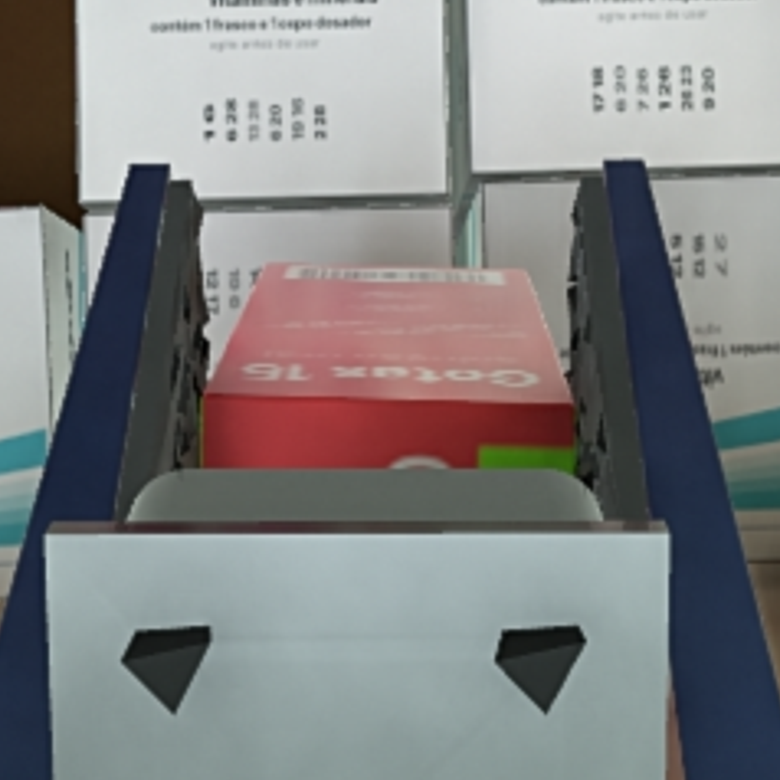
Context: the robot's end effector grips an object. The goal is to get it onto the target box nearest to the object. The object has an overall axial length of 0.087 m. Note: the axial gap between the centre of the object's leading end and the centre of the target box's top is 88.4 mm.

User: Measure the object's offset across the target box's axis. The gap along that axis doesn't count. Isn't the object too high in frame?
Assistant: No
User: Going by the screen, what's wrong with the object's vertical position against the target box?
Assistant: It's low
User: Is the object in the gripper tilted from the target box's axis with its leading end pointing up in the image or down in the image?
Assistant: up
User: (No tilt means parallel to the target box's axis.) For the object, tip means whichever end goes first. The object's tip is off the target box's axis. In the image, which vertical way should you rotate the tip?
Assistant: Down
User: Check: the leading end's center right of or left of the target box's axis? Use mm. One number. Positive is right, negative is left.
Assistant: 19
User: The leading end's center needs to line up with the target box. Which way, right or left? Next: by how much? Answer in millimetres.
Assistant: left, 19 mm
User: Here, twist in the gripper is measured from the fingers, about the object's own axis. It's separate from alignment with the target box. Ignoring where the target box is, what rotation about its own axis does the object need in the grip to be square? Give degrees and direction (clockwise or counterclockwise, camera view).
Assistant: 2° counterclockwise
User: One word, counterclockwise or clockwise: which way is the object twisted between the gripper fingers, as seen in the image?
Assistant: clockwise
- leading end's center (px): (391, 419)
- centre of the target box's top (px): (272, 403)
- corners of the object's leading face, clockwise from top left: (263, 261), (528, 268), (517, 574), (258, 567)
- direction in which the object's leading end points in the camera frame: [0.03, -0.17, 0.99]
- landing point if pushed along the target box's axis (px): (389, 424)
